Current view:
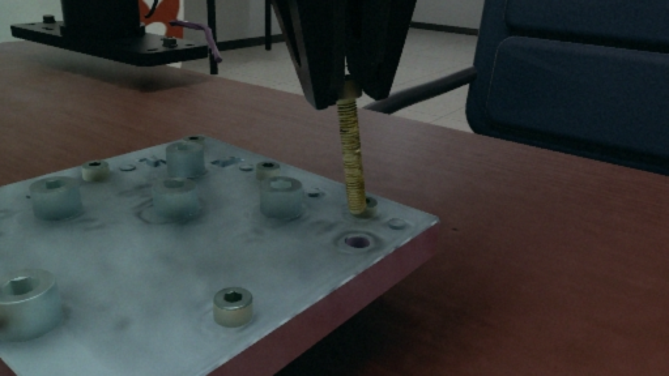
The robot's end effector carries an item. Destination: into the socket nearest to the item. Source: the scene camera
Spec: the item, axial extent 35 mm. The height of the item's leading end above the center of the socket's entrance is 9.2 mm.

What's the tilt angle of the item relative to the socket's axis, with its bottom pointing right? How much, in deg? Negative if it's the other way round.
9

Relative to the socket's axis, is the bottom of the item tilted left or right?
Right

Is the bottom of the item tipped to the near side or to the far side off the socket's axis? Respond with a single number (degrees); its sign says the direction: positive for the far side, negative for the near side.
-2

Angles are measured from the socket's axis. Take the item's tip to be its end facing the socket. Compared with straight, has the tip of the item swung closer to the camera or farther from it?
closer
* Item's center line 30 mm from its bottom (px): (346, 97)
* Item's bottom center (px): (357, 211)

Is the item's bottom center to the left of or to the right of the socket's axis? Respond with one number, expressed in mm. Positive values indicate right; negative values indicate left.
-0.6

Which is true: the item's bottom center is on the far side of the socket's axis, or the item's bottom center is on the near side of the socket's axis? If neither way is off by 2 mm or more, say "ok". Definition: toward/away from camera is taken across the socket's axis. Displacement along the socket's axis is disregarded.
ok
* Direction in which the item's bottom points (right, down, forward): [0.11, 0.93, 0.34]
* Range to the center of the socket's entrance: 14.8 cm
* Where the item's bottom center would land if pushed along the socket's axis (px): (355, 242)
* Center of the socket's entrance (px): (358, 241)
